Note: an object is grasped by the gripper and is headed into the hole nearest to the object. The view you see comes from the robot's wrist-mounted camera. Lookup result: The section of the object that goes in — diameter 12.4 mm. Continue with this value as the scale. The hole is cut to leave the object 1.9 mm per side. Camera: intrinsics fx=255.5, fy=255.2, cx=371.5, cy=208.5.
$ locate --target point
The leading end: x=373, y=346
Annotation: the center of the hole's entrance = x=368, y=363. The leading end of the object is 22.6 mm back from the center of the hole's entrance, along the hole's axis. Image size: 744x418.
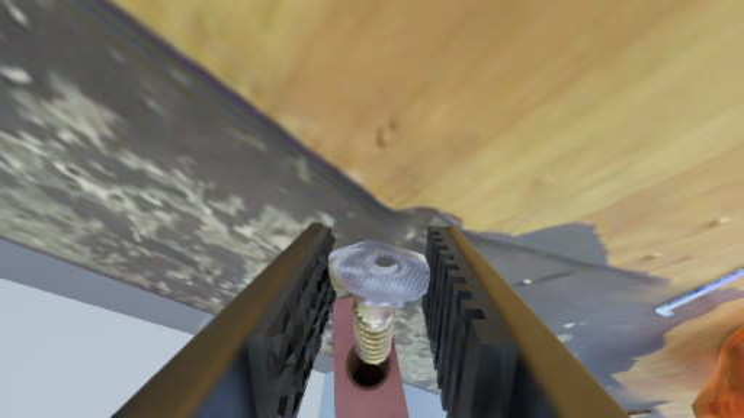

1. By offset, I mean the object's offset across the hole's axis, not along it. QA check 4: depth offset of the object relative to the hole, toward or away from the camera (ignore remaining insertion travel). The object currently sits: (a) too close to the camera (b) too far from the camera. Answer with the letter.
a
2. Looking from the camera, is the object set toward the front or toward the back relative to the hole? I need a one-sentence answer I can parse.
It is set toward the front.
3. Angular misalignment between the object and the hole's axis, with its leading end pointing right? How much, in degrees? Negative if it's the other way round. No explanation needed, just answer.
0
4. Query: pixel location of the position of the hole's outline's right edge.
x=387, y=362
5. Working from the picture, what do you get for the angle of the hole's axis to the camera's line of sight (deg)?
17°
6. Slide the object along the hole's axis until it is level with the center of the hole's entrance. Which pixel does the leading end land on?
x=373, y=367
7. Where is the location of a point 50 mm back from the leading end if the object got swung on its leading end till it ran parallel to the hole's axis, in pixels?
x=372, y=256
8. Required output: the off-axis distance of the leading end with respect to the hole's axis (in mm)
3 mm
